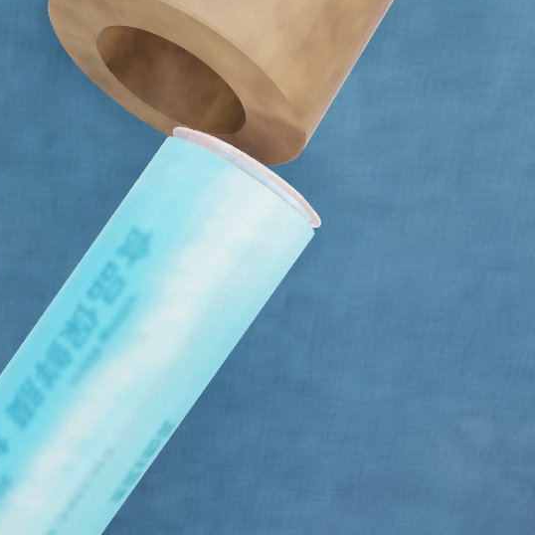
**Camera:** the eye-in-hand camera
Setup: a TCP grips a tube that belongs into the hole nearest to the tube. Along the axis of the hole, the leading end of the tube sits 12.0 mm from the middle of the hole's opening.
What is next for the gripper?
Swing the tube's tail end 2.9° to the right and 9.1° toward the viewer, pivoting on its leading end. Move the tube 28.7 mm to the left and 7.2 mm away from the viewer. Then guide it straight in.
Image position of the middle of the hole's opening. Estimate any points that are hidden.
(168, 83)
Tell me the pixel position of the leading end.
(248, 172)
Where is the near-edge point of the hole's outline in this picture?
(182, 47)
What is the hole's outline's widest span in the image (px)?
173 px
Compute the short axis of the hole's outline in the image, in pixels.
67 px
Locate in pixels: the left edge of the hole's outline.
(96, 39)
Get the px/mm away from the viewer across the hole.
1.5
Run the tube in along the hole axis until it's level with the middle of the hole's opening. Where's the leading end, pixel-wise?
(272, 132)
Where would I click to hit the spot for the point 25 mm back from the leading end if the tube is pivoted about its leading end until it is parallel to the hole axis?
(195, 258)
